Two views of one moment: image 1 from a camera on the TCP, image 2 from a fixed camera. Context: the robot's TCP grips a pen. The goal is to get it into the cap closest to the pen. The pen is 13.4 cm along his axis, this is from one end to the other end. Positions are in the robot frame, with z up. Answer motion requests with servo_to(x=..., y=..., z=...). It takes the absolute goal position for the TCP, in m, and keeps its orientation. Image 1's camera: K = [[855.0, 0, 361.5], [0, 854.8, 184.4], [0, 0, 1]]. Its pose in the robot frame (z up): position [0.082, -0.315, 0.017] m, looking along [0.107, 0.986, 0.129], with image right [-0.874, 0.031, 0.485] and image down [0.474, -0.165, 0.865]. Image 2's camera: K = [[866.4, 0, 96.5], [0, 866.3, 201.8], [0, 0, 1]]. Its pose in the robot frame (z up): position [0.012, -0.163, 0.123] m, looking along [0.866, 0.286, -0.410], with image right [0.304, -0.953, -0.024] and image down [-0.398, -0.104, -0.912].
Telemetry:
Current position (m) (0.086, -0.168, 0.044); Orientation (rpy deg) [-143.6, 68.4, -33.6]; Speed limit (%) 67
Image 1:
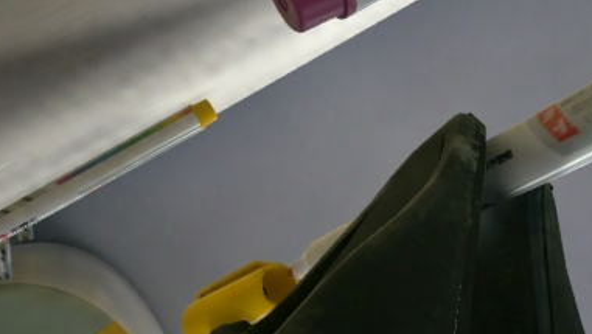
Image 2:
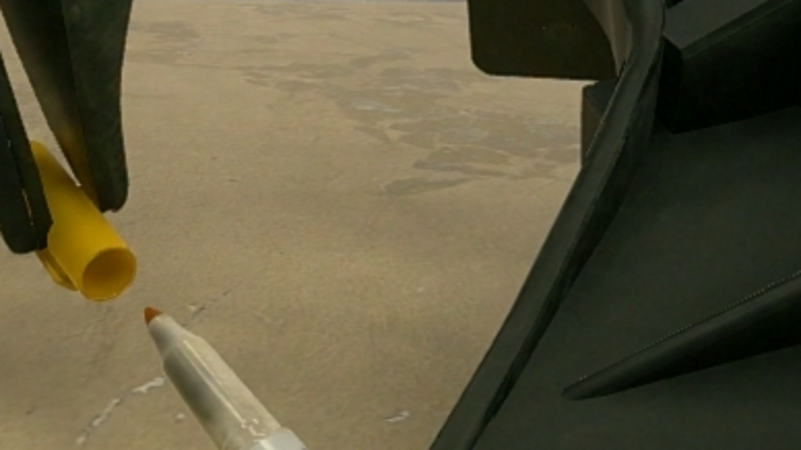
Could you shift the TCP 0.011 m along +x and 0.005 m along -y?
servo_to(x=0.097, y=-0.173, z=0.044)
